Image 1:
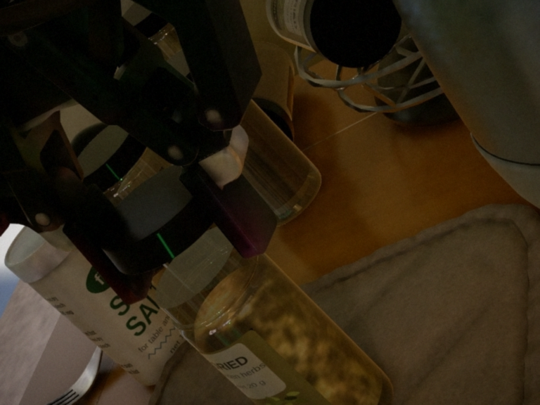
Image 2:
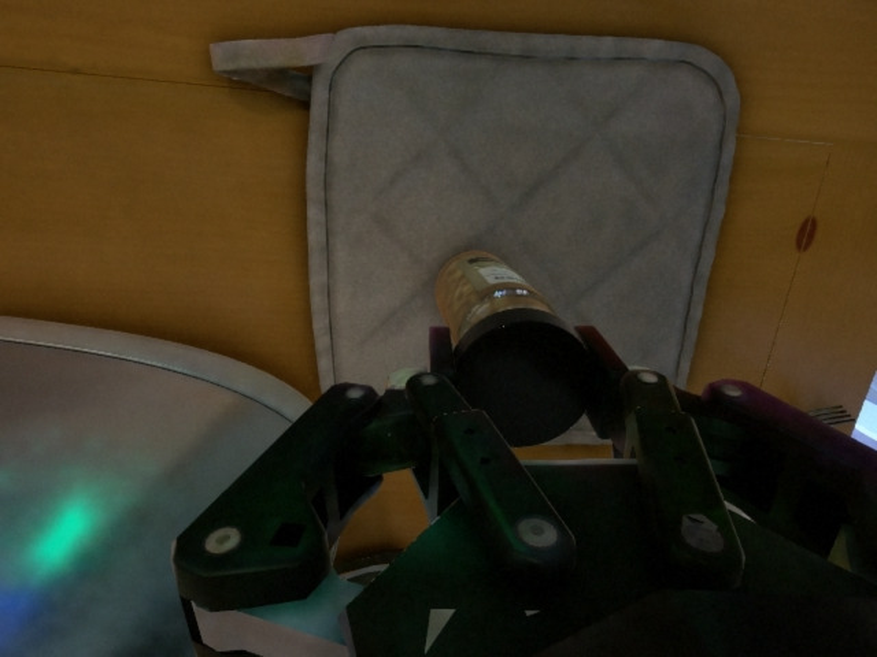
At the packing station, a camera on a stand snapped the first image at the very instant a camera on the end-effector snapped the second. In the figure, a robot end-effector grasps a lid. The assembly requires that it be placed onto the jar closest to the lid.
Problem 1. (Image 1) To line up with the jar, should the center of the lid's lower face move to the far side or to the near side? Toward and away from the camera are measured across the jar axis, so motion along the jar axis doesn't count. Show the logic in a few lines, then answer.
Image 1: leading end at (171, 227), jar at (194, 266)
Image 2: leading end at (517, 371), jar at (519, 352)
Let g be the gap along the axis, d the offset away from image 1's camera, and s the offset downward in image 1
s ≈ -3.8 mm
In image 1 it looks 14.1 mm out along the axis: 0.92 g + 0.4 d = 14.1
In image 2 it looks 4.4 mm out along the axis: 0.47 g + 0.88 d - 0.04 s = 4.4
Solving: g = 17.2 mm, d = -4.4 mm
Answer: far side

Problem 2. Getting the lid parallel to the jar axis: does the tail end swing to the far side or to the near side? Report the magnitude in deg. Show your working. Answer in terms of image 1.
Leading end at (171, 227)
10 mm back along its center line: (153, 205)
If it were straight, that would be at (150, 207)
The difference has a component of 0.2 px to the near side
At about 1.08 px/mm, that's 0.2 / 1.08 = 0.2 mm
Its tail end leans asin(0.2 / 10) = 1° that way, so its leading end points to the far side
Answer: 1° to the far side

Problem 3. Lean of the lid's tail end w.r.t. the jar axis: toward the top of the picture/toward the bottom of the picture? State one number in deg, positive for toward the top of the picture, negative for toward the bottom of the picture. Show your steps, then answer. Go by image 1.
Leading end at (171, 227)
10 mm back along its center line: (153, 205)
If it were straight, that would be at (150, 207)
The difference has a component of 3.8 px toward the top of the picture
At about 3.12 px/mm, that's 3.8 / 3.12 = 1.2 mm
Its tail end leans asin(1.2 / 10) = 7° that way, so its leading end points toward the bottom of the picture
Answer: 7

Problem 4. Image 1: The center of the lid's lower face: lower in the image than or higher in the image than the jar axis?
higher

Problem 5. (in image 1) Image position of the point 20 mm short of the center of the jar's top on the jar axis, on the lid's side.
(153, 227)

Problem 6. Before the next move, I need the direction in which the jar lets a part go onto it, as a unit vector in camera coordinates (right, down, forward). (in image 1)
[0.64, 0.65, 0.41]

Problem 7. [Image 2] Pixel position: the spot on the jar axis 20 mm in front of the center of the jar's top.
(537, 377)

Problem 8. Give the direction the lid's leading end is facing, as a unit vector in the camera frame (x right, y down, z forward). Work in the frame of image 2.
[-0.02, -0.39, 0.92]

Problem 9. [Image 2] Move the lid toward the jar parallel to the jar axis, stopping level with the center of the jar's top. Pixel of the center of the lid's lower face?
(503, 350)

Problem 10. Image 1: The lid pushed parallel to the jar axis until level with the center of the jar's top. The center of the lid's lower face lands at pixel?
(206, 261)
